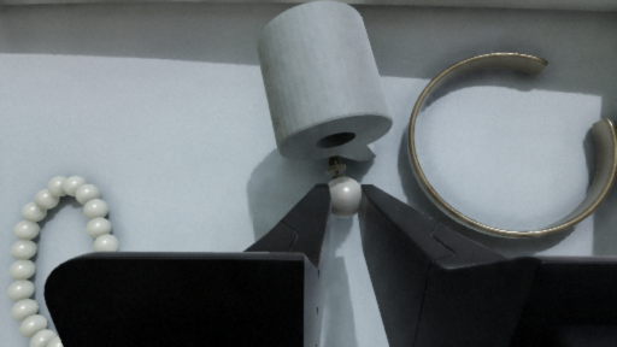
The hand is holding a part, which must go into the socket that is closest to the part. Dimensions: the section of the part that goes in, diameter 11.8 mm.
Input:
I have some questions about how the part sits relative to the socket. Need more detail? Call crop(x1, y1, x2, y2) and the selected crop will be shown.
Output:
crop(250, 110, 400, 260)
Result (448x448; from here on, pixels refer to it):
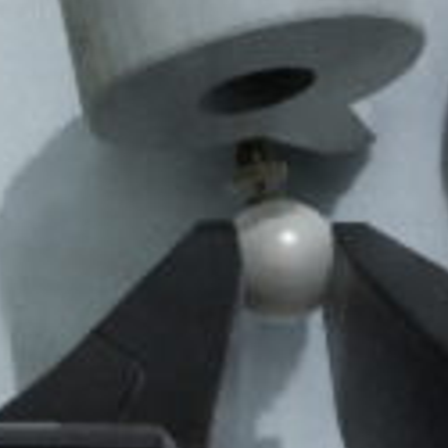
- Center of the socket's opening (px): (255, 92)
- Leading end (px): (247, 141)
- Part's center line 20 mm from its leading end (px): (295, 314)
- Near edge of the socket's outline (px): (251, 72)
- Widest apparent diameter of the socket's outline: 124 px
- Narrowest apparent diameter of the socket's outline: 37 px
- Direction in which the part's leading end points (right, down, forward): [-0.23, -0.93, 0.30]
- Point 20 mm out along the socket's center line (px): (303, 281)
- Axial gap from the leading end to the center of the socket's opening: 2 mm
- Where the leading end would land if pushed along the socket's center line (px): (242, 121)
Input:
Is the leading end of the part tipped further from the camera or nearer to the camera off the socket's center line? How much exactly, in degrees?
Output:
Further, 4°
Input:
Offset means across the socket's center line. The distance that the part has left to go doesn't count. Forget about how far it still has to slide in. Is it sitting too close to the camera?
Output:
No
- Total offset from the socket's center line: 10 mm
